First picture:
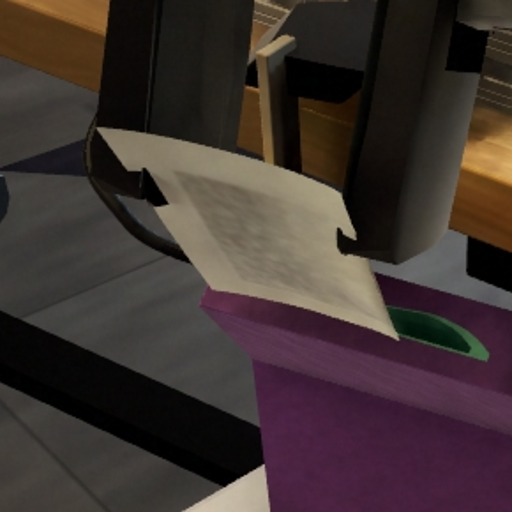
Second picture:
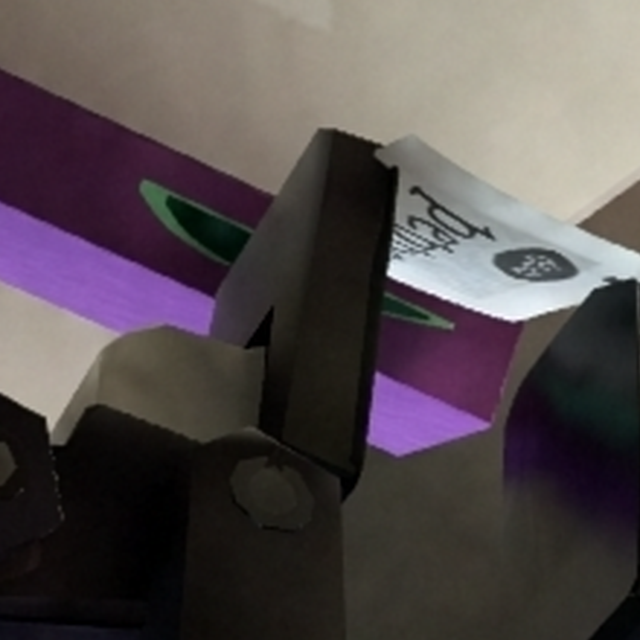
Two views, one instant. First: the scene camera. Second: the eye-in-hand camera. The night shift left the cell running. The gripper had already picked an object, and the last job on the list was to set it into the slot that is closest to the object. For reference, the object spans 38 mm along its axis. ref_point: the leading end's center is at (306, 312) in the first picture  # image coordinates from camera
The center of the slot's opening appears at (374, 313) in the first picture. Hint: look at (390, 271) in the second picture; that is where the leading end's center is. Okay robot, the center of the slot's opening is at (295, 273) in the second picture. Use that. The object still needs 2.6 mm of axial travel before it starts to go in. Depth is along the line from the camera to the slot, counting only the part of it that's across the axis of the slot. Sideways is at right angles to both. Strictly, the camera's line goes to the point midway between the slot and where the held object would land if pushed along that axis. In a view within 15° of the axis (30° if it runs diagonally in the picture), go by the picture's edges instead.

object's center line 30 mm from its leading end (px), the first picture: (241, 195)
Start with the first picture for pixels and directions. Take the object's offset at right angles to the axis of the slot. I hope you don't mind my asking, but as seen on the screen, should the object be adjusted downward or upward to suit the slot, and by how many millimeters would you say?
Upward, 0.7 mm
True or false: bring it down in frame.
False
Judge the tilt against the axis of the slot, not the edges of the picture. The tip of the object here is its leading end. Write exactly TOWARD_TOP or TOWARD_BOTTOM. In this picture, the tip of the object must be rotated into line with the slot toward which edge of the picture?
TOWARD_TOP
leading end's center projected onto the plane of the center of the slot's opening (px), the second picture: (379, 276)
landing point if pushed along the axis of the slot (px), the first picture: (311, 319)
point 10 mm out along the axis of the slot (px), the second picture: (332, 251)
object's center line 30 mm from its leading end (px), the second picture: (517, 226)
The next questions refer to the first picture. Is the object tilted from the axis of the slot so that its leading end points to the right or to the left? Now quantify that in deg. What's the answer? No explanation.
left, 1.4 degrees
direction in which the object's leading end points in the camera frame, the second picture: [-0.38, 0.16, 0.91]
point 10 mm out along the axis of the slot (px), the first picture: (358, 285)
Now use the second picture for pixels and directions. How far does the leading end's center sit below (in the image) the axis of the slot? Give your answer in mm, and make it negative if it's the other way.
4.2
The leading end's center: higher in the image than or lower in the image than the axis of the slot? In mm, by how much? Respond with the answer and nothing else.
lower, 4.2 mm
